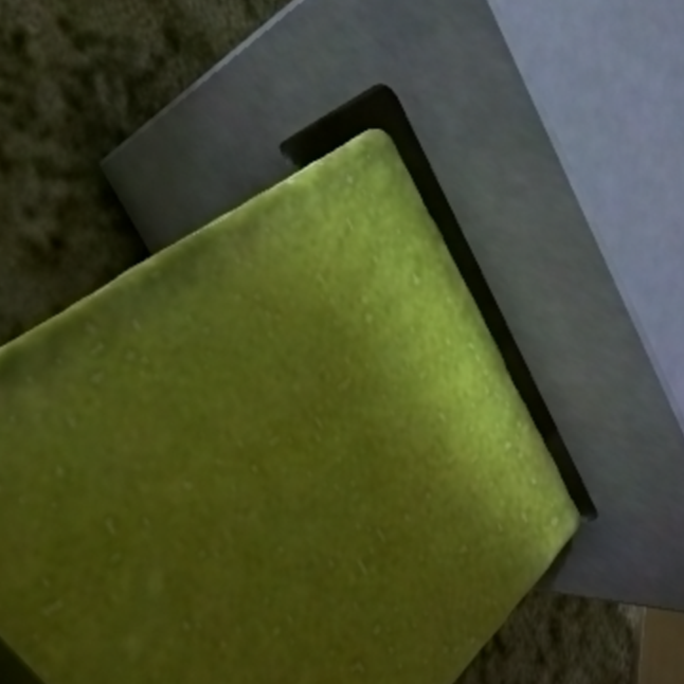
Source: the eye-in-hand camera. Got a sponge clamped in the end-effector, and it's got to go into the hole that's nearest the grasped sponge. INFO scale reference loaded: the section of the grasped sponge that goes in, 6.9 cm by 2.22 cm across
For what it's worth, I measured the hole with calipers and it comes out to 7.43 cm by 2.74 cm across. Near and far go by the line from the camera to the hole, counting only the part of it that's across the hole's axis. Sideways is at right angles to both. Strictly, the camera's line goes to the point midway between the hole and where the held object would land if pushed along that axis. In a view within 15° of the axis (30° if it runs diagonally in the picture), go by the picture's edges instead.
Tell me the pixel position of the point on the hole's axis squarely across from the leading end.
x=435, y=329

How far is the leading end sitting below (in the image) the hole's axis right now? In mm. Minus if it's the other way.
+2.2

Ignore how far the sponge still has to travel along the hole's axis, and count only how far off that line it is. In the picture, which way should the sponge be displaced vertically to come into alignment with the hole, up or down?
Up

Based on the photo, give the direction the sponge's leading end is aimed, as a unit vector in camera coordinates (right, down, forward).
[0.69, -0.52, 0.51]

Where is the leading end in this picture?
x=444, y=339

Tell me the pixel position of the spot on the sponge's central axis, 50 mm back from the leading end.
x=215, y=538

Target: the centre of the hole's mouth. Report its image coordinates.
x=436, y=328

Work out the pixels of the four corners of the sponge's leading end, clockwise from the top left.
x=300, y=169, x=389, y=119, x=593, y=517, x=487, y=512

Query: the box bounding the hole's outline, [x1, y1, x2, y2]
[276, 77, 606, 524]

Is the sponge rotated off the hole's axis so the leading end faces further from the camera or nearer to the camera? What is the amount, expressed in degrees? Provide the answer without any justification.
0 degrees

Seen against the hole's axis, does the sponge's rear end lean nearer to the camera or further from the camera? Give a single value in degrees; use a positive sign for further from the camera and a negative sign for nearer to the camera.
0

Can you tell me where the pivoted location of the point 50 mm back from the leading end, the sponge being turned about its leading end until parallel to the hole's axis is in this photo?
x=215, y=536

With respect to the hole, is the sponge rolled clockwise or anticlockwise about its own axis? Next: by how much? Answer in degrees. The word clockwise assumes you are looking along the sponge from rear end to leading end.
Anticlockwise, 1 degree

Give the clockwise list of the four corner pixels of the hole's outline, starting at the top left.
x=276, y=144, x=387, y=77, x=606, y=524, x=472, y=515

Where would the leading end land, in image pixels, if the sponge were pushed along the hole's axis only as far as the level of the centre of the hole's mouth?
x=445, y=338
